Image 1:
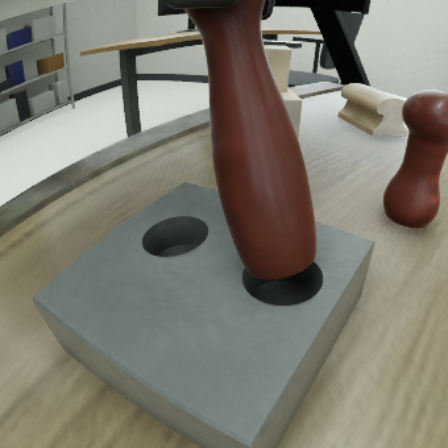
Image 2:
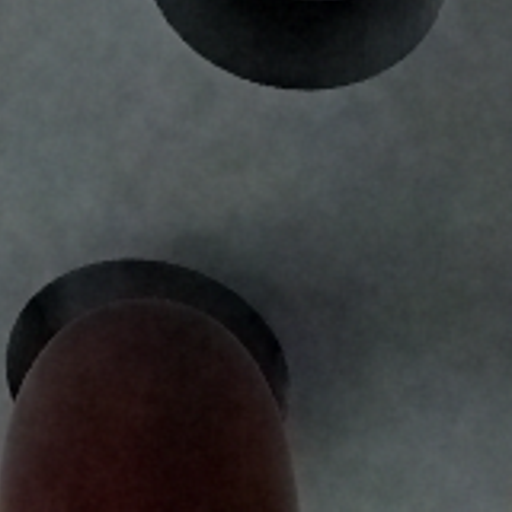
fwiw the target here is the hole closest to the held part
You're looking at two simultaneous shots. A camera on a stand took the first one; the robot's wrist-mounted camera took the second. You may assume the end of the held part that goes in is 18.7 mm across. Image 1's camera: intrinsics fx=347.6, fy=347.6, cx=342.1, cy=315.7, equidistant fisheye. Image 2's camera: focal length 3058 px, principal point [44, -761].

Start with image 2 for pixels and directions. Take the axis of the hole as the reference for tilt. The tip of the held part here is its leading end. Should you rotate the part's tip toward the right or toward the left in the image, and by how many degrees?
Toward the right, 4.9°

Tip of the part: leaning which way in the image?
Left

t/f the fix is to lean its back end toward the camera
false
